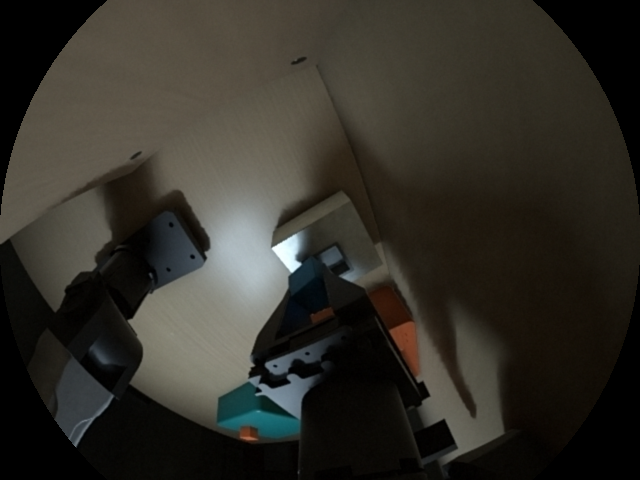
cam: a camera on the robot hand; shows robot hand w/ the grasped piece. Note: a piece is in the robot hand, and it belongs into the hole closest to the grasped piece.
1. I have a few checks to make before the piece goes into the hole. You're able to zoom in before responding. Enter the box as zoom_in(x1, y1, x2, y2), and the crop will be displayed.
zoom_in(230, 200, 360, 330)
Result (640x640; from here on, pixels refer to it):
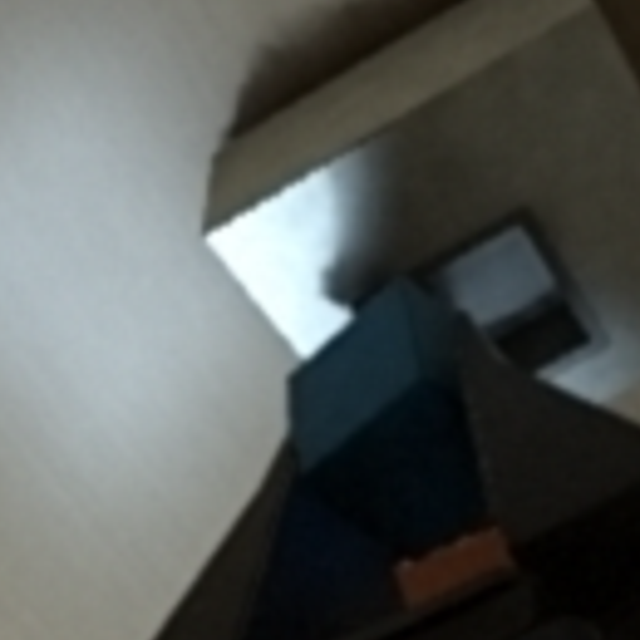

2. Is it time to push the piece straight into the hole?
Not yet. Twist the piece 14° clockwise, as seen from its back end. Shift the piece 17.5 mm to the right and 5.5 mm away from the viewer. Then push it straight in.

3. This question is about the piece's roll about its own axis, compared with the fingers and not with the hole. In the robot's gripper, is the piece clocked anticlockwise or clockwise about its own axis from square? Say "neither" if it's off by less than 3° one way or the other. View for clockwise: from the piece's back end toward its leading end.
anticlockwise
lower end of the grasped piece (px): [399, 369]
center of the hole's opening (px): [484, 326]
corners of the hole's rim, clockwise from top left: [369, 309], [519, 224], [593, 341], [453, 417]
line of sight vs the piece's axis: 37°
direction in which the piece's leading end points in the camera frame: [-0.14, -0.46, 0.87]
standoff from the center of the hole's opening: 14.7 mm
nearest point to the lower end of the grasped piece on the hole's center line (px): [497, 370]
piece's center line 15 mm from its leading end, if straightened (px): [407, 420]
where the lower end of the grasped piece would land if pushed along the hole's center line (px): [391, 324]
